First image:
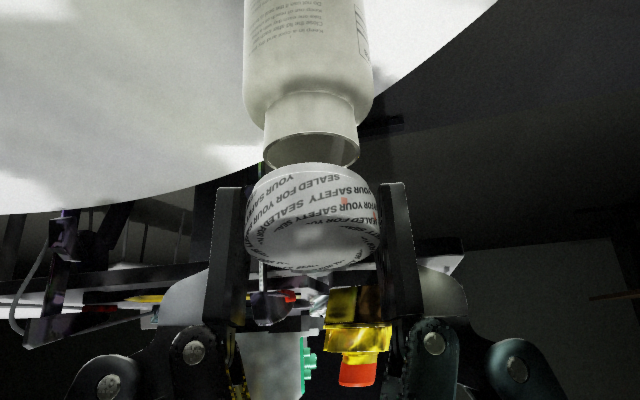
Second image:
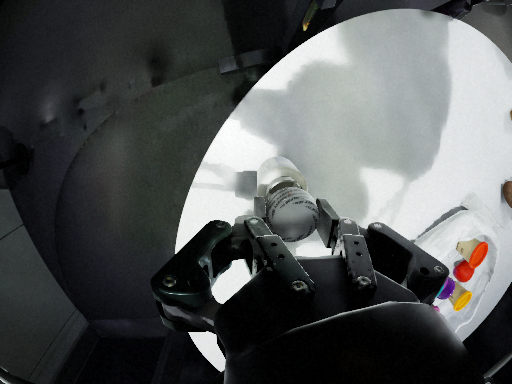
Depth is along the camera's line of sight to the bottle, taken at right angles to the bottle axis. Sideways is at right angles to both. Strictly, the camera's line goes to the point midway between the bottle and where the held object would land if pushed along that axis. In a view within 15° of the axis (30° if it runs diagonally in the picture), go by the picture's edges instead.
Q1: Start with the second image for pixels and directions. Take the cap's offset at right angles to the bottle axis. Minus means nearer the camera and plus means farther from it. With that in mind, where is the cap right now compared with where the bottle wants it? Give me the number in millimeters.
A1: +2.1 mm
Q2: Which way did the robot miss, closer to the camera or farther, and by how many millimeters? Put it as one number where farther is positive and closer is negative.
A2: +2.1 mm
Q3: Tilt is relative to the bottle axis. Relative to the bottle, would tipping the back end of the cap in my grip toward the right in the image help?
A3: Yes
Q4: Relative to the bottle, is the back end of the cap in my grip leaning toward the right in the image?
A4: No
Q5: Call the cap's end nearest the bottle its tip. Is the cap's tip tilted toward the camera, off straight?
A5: Yes.
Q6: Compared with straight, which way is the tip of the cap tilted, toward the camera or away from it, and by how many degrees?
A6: Toward the camera, 11°
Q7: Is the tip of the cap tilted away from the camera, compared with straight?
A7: No
